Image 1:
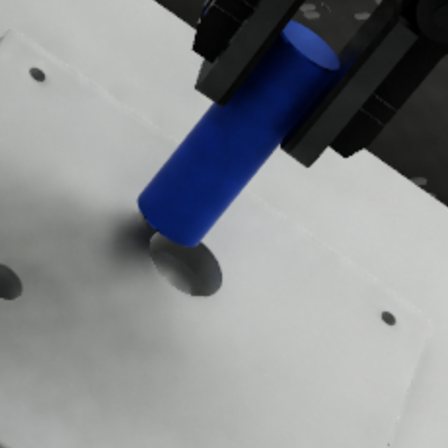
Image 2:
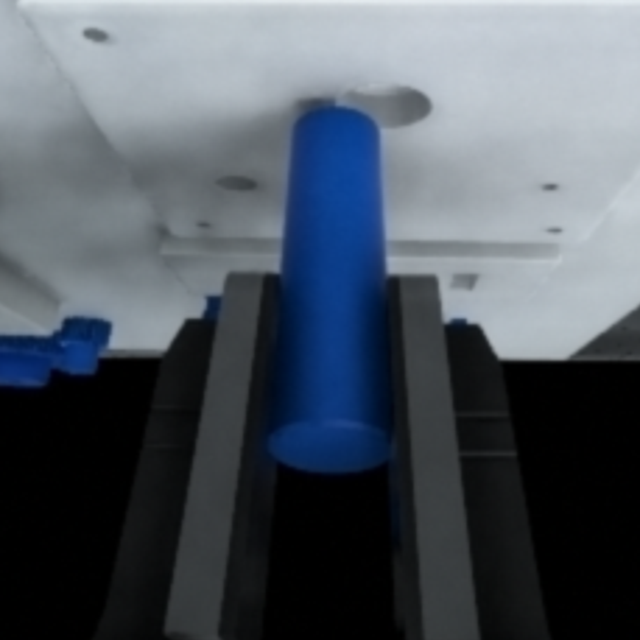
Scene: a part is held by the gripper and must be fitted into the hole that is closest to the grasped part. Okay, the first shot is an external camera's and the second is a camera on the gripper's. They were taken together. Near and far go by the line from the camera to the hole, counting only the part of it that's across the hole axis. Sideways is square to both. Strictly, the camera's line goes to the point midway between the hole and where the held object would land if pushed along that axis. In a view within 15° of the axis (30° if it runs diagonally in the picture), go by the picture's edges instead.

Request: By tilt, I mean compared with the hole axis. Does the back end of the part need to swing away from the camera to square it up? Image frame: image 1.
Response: No
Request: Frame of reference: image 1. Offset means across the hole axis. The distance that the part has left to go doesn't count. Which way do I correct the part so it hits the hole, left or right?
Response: right
